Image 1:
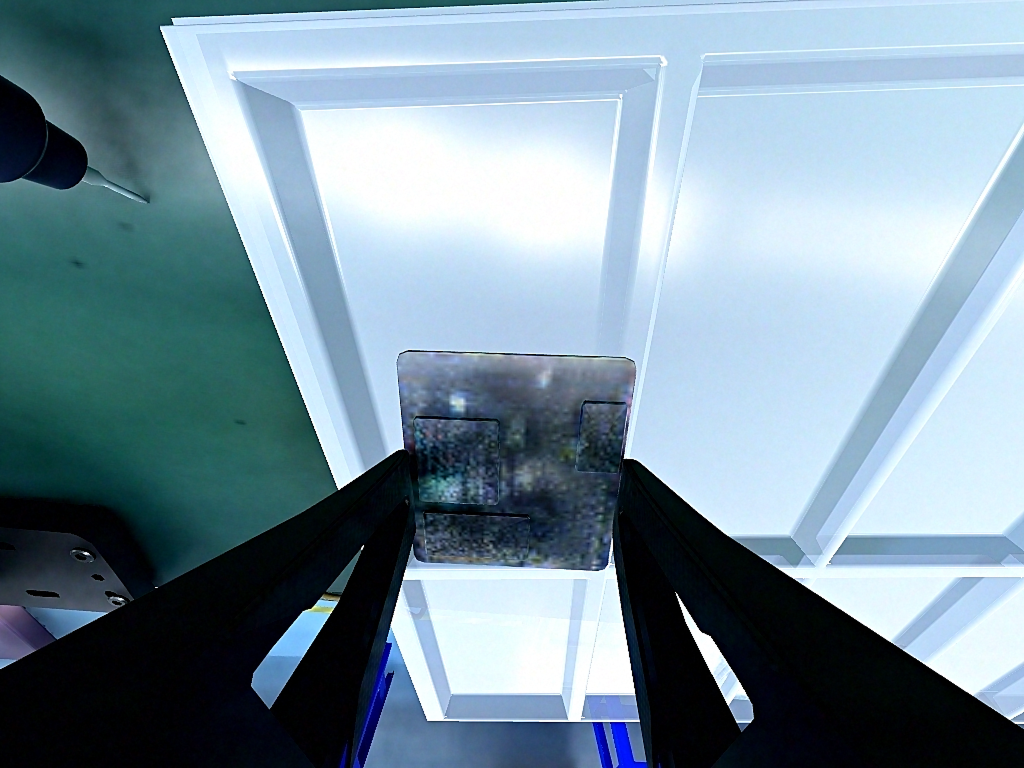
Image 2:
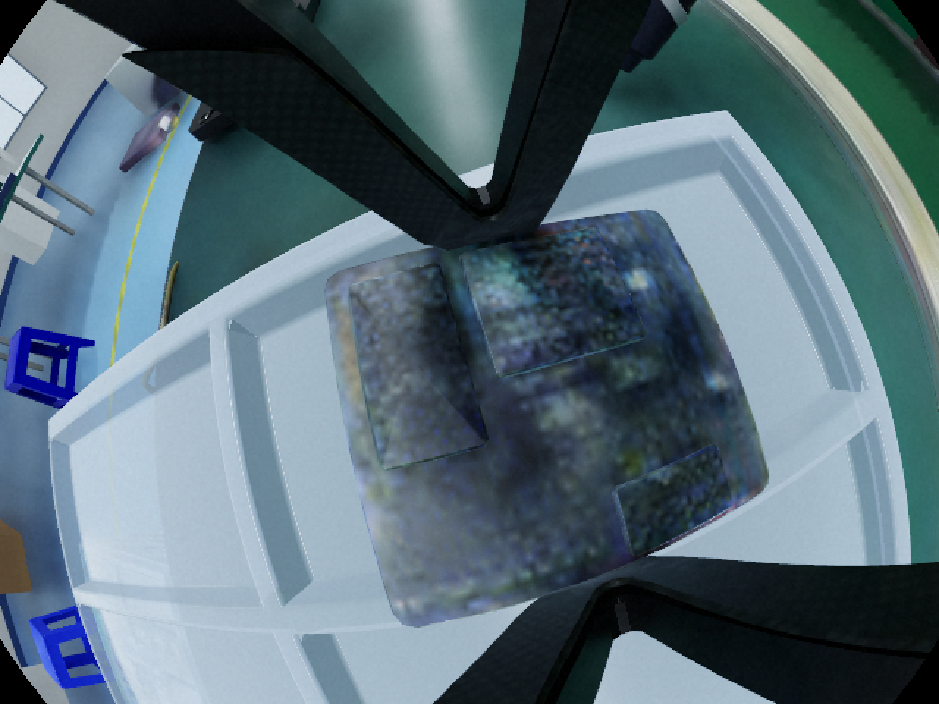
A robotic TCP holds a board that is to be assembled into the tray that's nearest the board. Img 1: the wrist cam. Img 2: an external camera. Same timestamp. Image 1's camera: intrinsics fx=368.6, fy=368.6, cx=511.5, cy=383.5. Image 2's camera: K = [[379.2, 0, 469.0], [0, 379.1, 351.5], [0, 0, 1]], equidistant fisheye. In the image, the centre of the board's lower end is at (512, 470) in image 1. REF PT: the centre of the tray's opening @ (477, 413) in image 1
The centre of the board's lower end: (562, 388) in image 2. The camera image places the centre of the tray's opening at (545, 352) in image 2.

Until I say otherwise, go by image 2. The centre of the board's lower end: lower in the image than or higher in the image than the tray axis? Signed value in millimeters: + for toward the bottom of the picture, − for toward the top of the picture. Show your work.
Leading end at (562, 388), tray at (545, 352)
Gap along the axis ≈ 24.0 mm
Pushed straight in, it lands at (555, 404)
Its miss has a component of 53.0 px toward the bottom of the picture
Scale that way ≈ 4.56 px/mm
Offset = 53.0 / 4.56 = 11.6 mm
So: 11.6
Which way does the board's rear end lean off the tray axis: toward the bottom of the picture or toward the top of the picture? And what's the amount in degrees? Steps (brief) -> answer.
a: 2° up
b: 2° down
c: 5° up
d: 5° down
Leading end at (562, 388)
10 mm back along its center line: (581, 370)
If it were straight, that would be at (568, 377)
The difference has a component of 6.5 px toward the top of the picture
At about 7.81 px/mm, that's 6.5 / 7.81 = 0.8 mm
Its rear end leans asin(0.8 / 10) = 5° that way, so its leading end points toward the bottom of the picture
So: c
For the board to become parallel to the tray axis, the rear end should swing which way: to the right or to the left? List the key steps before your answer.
Leading end at (562, 388)
10 mm back along its center line: (581, 370)
If it were straight, that would be at (568, 377)
The difference has a component of 13.9 px to the right
At about 7.8 px/mm, that's 13.9 / 7.8 = 1.8 mm
Its rear end leans asin(1.8 / 10) = 10° that way, so its leading end points to the left
So: Left
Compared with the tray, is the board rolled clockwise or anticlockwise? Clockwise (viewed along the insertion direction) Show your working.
Across its leading end, its midline runs from (506, 233) to (615, 568)
Matched to the tray, that would run from (499, 235) to (623, 564)
So it's rolled about 3° clockwise
So: Clockwise
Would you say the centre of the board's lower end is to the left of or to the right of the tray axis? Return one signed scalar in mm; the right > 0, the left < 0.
1.7
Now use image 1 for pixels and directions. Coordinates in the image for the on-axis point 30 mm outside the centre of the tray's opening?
(466, 482)
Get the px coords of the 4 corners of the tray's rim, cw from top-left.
(233, 77), (663, 61), (590, 569), (394, 570)
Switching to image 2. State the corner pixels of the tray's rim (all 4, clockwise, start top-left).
(223, 318), (731, 135), (869, 390), (281, 608)
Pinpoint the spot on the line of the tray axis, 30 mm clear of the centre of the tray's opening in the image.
(548, 302)
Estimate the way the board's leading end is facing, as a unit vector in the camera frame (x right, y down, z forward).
[0.00, 0.32, 0.95]
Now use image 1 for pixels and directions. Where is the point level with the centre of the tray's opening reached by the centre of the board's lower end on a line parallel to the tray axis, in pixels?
(513, 417)
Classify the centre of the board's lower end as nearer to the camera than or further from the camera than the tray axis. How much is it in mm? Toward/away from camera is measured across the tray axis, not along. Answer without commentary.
Further, 0.6 mm
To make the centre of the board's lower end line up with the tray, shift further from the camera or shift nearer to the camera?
Nearer
